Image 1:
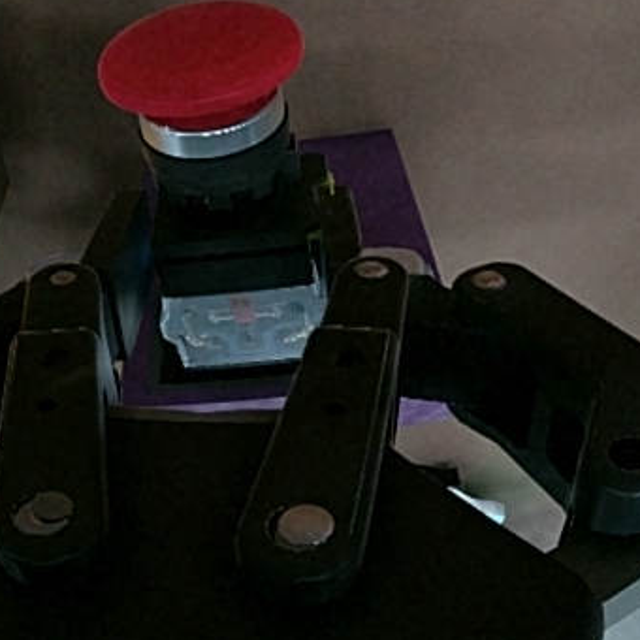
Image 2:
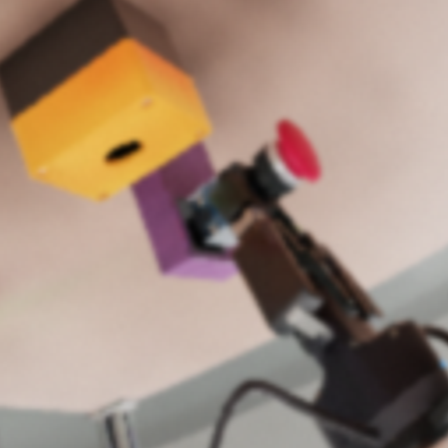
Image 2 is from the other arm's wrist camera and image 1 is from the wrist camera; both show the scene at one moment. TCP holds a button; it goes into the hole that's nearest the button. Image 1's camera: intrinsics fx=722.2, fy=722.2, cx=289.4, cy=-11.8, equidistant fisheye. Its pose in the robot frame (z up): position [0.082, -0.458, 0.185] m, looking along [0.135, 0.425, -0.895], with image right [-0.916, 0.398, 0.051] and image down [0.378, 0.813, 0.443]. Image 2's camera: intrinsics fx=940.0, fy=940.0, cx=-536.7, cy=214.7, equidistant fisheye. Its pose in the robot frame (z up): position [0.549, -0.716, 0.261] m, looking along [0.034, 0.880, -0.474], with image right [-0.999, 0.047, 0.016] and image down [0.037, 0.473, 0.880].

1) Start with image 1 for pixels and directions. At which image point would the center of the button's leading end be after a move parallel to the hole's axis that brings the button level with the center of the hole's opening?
(255, 328)
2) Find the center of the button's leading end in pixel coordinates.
(254, 324)
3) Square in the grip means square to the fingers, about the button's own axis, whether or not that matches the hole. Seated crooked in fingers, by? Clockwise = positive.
-2°
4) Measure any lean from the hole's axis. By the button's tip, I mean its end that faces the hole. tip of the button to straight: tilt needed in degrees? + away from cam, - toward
+5°
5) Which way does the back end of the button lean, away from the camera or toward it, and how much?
Away from the camera, 5 degrees.
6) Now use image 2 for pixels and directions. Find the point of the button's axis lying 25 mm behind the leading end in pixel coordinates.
(237, 201)
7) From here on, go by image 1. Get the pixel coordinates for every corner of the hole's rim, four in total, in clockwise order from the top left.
(163, 290), (308, 277), (321, 370), (159, 384)
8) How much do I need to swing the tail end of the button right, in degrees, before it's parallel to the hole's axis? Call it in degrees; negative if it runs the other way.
1
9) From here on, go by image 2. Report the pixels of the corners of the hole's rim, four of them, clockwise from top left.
(177, 200), (207, 206), (223, 252), (194, 247)
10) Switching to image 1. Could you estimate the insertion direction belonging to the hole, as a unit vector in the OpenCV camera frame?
[0.08, 0.89, 0.45]
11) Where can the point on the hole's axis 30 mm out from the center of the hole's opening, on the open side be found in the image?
(219, 249)
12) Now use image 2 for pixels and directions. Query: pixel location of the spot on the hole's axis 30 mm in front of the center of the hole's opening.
(239, 201)
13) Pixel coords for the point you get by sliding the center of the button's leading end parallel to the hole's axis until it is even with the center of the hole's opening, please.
(204, 227)
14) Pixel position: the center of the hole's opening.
(201, 226)
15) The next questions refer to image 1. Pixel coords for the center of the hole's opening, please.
(237, 329)
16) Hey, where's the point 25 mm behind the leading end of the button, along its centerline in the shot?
(239, 250)
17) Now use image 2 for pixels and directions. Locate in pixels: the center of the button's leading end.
(207, 225)
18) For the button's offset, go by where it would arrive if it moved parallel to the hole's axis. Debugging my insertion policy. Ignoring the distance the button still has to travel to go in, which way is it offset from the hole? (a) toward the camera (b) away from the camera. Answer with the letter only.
b
